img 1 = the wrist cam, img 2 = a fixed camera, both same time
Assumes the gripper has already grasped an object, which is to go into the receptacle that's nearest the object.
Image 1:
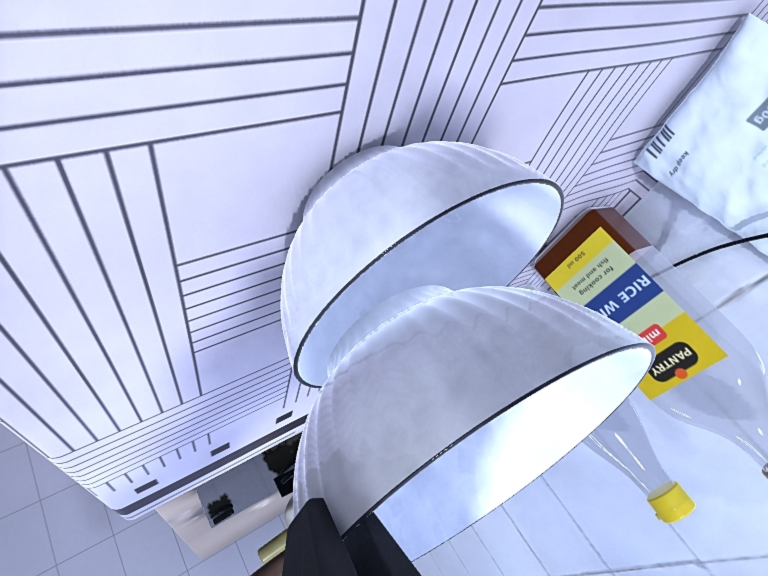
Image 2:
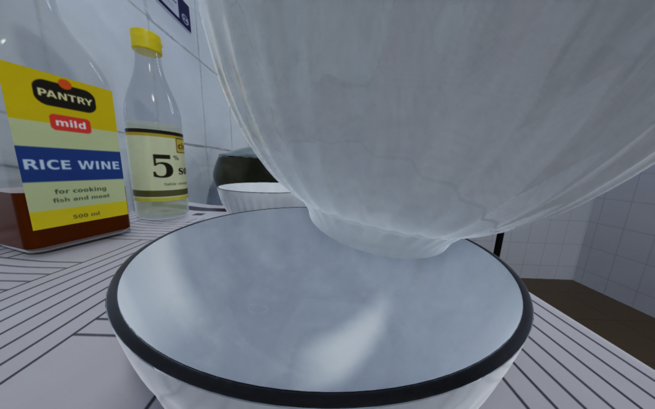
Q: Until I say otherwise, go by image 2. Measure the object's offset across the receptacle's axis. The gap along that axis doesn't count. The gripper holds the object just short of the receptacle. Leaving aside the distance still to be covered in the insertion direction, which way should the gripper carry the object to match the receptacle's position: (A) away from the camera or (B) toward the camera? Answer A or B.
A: B
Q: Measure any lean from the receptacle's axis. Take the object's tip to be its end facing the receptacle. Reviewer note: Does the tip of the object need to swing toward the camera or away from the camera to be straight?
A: The tip needs to swing 10° toward the camera.
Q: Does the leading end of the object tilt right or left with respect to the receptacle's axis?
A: Left
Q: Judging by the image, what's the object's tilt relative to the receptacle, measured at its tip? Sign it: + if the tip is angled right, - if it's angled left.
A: -6°
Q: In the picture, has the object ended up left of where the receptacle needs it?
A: No
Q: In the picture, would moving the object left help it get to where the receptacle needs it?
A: Yes
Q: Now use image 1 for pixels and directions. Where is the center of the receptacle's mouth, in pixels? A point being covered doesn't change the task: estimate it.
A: (435, 299)
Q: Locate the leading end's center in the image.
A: (396, 341)
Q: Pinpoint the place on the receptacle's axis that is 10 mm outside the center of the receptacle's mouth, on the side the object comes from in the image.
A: (450, 320)
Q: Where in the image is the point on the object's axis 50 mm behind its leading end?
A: (480, 465)
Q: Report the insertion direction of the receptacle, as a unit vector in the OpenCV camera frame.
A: [-0.52, -0.76, 0.38]
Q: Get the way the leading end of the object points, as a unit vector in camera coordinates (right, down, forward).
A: [-0.49, -0.67, 0.56]
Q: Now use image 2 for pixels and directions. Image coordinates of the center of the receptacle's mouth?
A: (324, 236)
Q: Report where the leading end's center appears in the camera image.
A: (375, 218)
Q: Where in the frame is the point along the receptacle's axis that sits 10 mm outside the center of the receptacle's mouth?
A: (325, 210)
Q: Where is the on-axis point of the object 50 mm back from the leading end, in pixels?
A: (408, 77)
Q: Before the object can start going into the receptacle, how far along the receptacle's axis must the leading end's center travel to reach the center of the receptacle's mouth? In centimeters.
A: 0.7 cm
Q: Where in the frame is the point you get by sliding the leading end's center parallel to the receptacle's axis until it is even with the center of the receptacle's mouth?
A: (374, 233)
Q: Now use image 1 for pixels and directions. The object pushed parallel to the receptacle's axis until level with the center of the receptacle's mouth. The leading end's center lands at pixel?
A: (386, 327)
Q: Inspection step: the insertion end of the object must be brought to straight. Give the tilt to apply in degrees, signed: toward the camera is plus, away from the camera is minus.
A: 12°
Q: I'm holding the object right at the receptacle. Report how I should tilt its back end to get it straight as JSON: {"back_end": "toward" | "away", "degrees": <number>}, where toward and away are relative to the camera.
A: {"back_end": "away", "degrees": 12}
